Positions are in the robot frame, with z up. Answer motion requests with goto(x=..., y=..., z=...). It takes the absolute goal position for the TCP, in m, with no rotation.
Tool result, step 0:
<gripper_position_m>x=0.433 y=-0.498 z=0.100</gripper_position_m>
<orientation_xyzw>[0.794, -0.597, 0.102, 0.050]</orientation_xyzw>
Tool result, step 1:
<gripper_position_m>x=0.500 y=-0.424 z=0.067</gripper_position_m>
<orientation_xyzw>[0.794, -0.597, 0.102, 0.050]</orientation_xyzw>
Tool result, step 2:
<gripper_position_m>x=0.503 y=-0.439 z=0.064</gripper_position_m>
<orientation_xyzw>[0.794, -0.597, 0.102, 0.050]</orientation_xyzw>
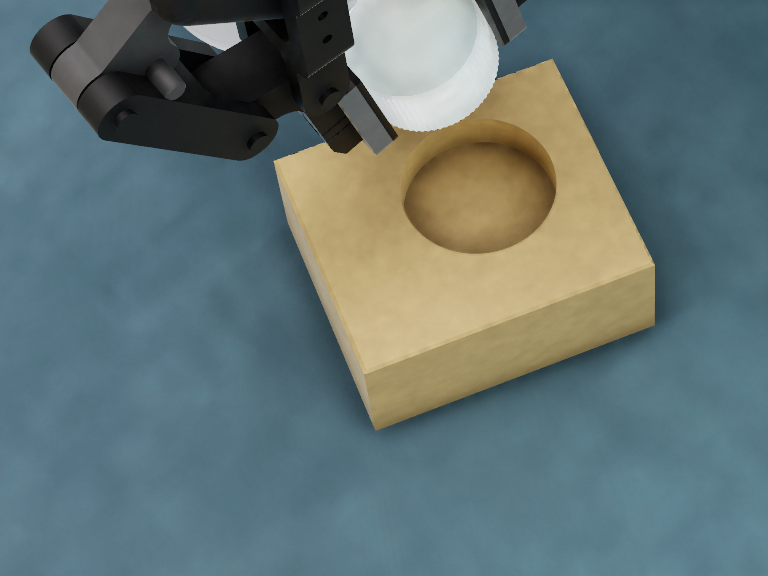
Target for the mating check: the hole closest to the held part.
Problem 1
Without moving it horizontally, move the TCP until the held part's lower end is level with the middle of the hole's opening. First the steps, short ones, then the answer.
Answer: Now at x=0.503 y=-0.439 z=0.064
Move by x=0.000 y=0.000 z=-0.031
x: 0.503 + 0.000 = 0.503
y: -0.439 + 0.000 = -0.439
z: 0.064 - 0.031 = 0.033
=> goto(x=0.503, y=-0.439, z=0.033)

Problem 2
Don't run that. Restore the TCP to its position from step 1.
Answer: goto(x=0.500, y=-0.424, z=0.067)
